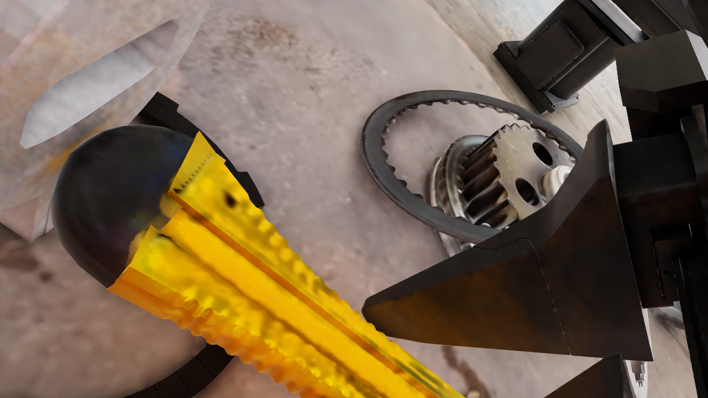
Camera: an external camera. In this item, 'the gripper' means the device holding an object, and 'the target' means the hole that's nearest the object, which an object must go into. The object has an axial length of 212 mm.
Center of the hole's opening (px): [109, 79]
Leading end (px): [79, 148]
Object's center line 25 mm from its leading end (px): [173, 218]
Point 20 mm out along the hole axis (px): [192, 143]
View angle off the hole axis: 72°
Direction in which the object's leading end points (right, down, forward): [-0.74, -0.63, -0.23]

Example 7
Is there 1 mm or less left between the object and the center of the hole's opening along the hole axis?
Yes
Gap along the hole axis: 0.5 mm
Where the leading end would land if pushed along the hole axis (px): [77, 146]

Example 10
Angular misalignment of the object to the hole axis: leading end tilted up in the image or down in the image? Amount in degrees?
1° up

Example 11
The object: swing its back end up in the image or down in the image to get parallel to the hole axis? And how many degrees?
1° up

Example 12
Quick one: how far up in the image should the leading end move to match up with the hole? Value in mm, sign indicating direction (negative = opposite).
+15.0

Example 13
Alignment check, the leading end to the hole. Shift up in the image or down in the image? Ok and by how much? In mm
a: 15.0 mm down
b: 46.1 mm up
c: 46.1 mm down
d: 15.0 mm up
d

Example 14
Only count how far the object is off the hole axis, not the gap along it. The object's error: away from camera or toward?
Away from the camera.

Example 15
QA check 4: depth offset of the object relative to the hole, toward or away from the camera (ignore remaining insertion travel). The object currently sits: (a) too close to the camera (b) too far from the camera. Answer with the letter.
b

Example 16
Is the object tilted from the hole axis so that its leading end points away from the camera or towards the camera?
Towards
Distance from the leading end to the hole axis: 21.0 mm
